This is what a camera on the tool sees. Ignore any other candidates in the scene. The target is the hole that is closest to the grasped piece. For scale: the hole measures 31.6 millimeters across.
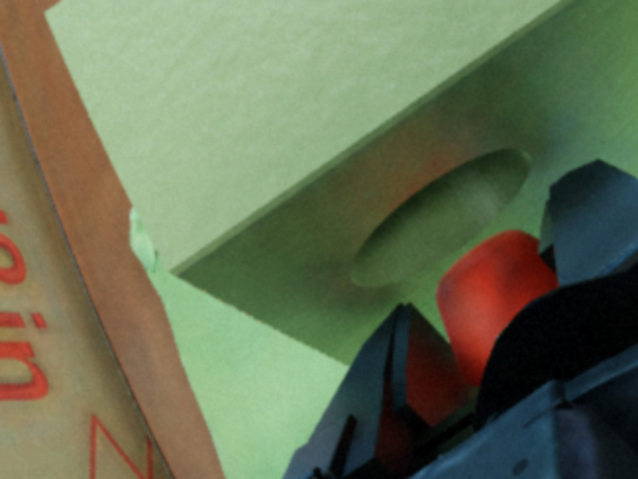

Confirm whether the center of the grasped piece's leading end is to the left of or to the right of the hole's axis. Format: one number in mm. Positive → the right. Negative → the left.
0.4

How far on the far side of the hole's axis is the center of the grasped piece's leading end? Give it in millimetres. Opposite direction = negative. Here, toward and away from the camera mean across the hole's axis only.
9.6

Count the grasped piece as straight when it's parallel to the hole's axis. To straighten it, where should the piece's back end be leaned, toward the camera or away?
It should be leaned toward the camera.
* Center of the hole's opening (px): (443, 221)
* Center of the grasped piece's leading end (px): (469, 251)
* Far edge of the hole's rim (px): (462, 246)
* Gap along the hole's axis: 3.1 mm
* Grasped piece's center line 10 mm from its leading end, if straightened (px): (507, 301)
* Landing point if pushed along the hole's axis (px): (457, 235)
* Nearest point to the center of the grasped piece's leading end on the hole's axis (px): (455, 238)
